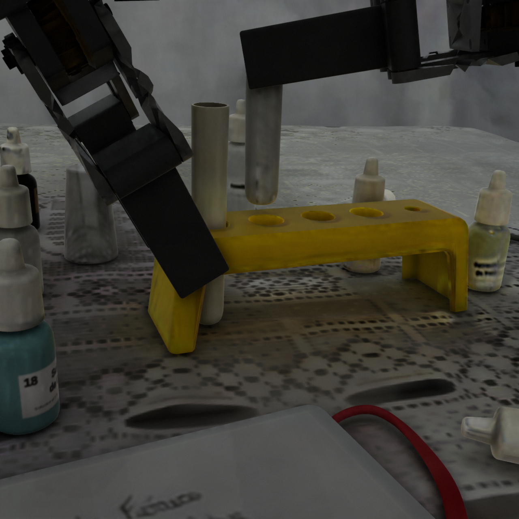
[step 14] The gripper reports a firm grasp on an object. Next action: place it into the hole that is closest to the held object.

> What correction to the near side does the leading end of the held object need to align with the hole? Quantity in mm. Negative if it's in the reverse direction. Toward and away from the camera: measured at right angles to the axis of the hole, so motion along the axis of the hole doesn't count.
6
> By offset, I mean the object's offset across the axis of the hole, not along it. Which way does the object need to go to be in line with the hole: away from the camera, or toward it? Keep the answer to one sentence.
It needs to go toward the camera.
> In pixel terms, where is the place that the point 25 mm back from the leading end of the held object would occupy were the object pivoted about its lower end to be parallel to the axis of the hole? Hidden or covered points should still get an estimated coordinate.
(263, 150)
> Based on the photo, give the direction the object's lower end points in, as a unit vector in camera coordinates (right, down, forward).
[-0.02, 0.94, 0.35]
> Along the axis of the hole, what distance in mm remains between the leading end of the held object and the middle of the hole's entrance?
6 mm
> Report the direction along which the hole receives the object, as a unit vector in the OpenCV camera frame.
[-0.05, 0.93, 0.35]
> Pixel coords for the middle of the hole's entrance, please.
(266, 219)
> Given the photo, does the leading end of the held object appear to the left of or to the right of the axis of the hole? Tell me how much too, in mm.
3 mm left
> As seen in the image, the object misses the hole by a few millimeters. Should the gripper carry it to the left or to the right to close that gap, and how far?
To the right, 3 mm
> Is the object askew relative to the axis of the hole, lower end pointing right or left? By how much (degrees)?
1° right
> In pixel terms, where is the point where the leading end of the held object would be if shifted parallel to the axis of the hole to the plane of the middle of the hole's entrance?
(260, 215)
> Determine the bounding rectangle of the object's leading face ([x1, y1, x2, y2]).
[247, 199, 275, 206]
